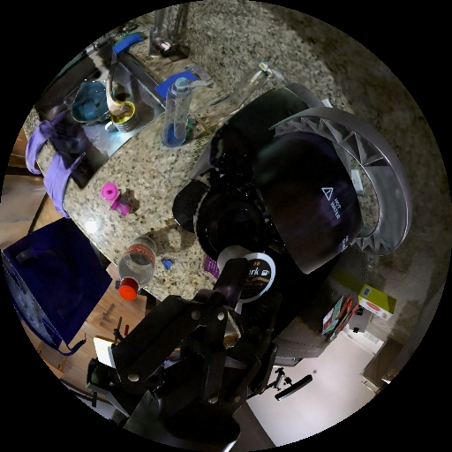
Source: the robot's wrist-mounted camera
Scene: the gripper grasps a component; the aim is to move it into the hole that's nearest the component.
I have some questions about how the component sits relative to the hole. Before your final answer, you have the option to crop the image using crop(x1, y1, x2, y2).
crop(110, 150, 290, 330)
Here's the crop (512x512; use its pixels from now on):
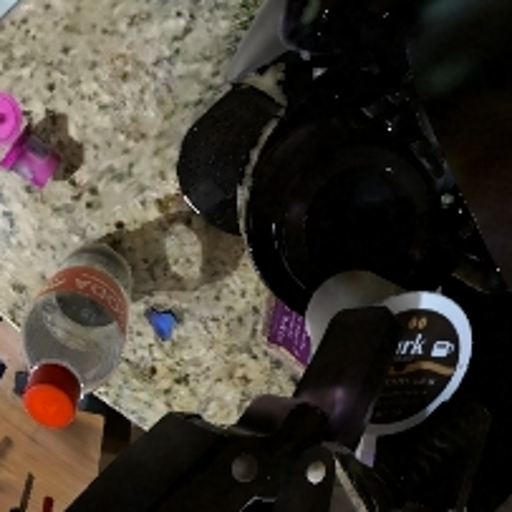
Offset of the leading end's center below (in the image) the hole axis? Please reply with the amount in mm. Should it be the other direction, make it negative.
+33
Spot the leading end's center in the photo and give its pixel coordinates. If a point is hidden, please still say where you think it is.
(350, 313)
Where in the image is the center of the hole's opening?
(363, 227)
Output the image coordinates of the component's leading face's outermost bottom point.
(349, 353)
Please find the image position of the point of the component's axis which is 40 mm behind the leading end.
(399, 364)
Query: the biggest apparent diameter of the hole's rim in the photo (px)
123 px
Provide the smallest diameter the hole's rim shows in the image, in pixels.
108 px
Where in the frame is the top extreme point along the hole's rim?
(364, 165)
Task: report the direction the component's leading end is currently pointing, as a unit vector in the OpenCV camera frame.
[-0.34, -0.22, 0.91]
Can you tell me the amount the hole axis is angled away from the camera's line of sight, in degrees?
28°
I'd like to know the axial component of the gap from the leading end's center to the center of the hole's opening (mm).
4 mm
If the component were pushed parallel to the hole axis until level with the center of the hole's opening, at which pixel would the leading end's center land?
(346, 310)
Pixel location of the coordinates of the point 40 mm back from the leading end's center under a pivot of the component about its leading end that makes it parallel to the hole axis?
(399, 362)
